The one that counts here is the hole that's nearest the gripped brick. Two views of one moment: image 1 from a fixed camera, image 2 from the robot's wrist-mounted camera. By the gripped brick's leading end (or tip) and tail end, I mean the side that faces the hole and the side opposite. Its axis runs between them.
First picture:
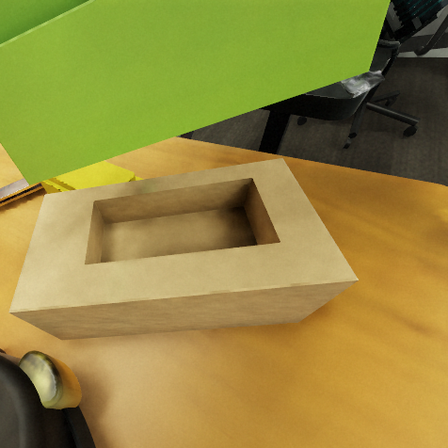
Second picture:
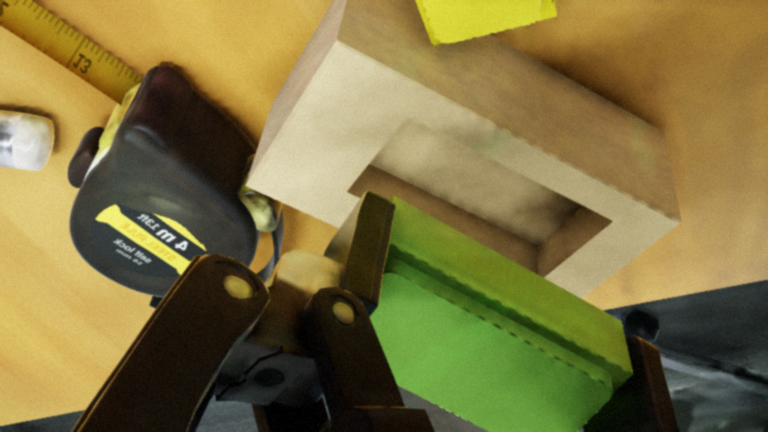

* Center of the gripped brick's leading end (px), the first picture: (167, 120)
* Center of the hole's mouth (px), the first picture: (173, 218)
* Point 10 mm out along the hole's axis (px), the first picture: (172, 196)
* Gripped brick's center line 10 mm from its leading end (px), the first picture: (157, 65)
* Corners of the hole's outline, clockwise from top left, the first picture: (93, 200), (252, 177), (281, 242), (84, 264)
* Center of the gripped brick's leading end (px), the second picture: (473, 304)
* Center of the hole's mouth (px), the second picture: (479, 206)
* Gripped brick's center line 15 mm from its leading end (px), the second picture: (472, 343)
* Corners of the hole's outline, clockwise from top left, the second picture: (406, 115), (613, 221), (539, 282), (346, 192)
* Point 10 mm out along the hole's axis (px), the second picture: (477, 233)
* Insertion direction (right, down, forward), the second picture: [0.11, -0.72, 0.68]
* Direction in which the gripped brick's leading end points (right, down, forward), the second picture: [0.11, -0.50, 0.86]
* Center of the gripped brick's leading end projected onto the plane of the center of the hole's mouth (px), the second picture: (477, 206)
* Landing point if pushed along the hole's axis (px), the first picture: (173, 219)

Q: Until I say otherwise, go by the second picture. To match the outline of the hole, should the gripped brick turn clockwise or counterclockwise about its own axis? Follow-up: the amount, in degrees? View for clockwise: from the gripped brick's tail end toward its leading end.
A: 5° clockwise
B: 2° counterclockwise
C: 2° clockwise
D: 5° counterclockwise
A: C

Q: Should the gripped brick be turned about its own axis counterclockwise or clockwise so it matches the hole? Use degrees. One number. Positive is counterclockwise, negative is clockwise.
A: -2

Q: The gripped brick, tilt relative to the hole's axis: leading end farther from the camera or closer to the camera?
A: Farther

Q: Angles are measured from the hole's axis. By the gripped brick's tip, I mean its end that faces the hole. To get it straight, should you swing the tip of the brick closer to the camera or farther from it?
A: closer

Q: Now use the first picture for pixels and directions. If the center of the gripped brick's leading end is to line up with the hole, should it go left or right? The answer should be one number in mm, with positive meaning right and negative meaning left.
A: 0
